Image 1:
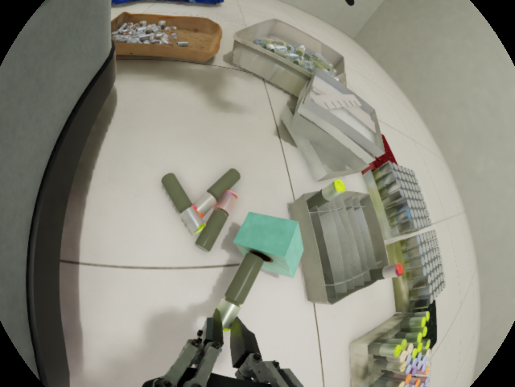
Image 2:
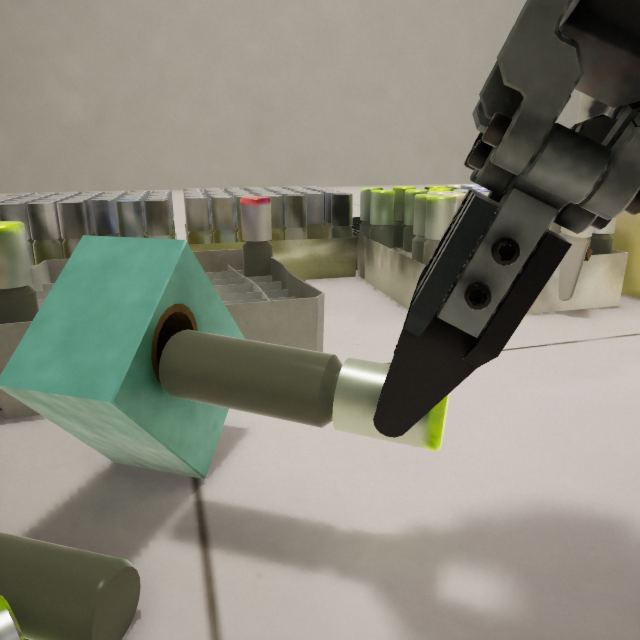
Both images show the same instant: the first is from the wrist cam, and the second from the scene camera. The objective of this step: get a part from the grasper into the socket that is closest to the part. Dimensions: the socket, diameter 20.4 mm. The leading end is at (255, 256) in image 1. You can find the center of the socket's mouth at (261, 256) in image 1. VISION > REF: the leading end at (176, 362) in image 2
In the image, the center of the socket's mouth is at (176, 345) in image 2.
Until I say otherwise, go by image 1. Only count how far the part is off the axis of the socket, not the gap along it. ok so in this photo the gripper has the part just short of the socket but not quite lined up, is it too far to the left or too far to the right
too far to the left

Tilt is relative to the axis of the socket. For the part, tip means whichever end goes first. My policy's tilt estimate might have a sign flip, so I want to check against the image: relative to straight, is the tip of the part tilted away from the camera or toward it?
The tip is tilted toward the camera.

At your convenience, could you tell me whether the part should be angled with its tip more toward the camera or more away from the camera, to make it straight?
Away

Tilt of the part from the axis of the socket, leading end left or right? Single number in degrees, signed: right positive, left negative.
1

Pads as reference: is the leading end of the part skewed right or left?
right

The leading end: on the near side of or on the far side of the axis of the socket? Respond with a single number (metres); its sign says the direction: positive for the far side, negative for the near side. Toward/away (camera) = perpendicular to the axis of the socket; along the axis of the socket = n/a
0.0020
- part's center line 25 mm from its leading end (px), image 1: (243, 279)
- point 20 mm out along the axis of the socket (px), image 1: (252, 274)
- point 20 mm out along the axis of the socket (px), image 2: (237, 352)
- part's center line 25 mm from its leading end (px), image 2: (254, 376)
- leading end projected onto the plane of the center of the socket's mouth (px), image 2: (169, 361)
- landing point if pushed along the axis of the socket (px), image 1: (256, 254)
